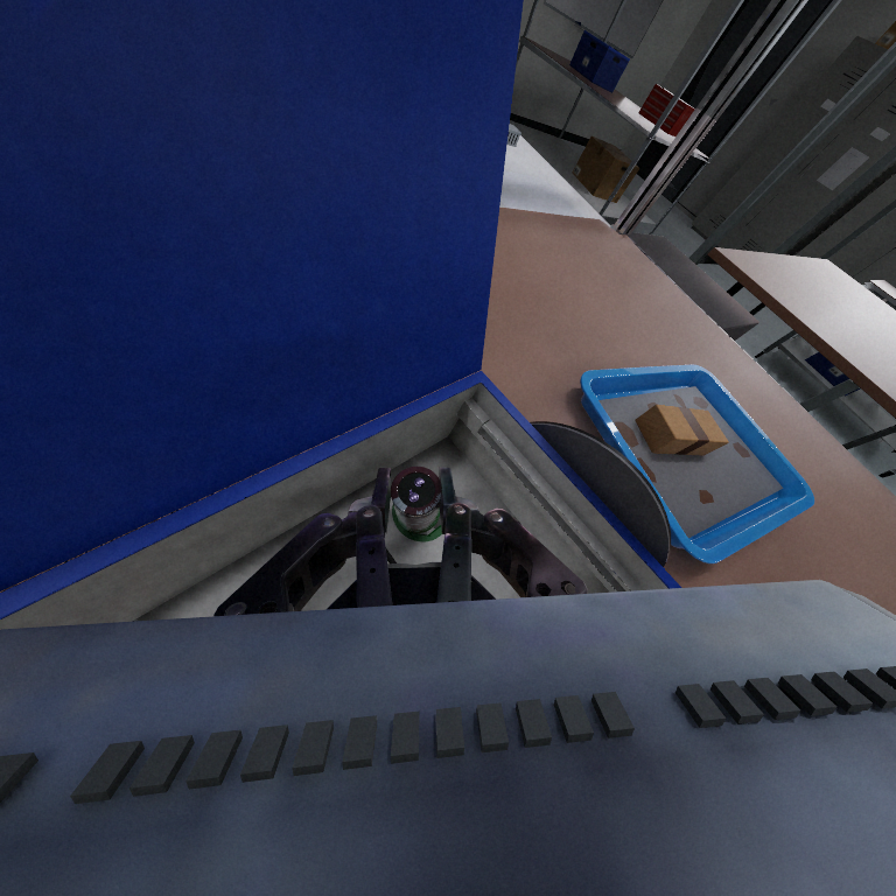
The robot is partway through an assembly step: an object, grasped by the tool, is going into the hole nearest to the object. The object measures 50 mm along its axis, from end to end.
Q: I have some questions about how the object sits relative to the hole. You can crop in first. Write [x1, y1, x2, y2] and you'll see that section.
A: [350, 460, 480, 590]
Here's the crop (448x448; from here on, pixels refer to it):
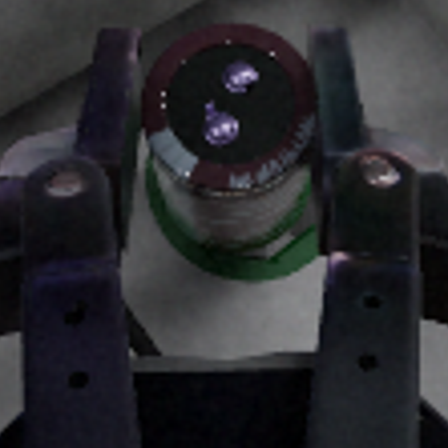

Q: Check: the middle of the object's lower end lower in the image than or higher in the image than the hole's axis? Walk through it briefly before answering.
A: Bottom at (237, 180), hole at (248, 178)
Gap along the axis ≈ 6.2 mm
Pushed straight in, it lands at (230, 189)
Its miss has a component of 12.7 px toward the bottom of the picture
Scale that way ≈ 4.5 px/mm
Offset = 12.7 / 4.5 = 2.8 mm
Answer: lower

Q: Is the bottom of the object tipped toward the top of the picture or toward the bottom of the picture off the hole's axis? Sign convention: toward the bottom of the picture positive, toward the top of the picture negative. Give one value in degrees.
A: -3

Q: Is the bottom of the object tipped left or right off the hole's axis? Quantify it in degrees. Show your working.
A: Bottom at (237, 180)
50 mm back along its center line: (229, 93)
If it were straight, that would be at (308, 84)
The difference has a component of 76.7 px left
At about 5.82 px/mm, that's 76.7 / 5.82 = 13.2 mm
Its tail end leans asin(13.2 / 50) = 15° that way, so its bottom points right
Answer: right, 15 deg
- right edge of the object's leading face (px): (310, 182)
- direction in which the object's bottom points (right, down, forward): [-0.06, 0.47, 0.88]
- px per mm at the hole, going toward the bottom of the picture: 4.5
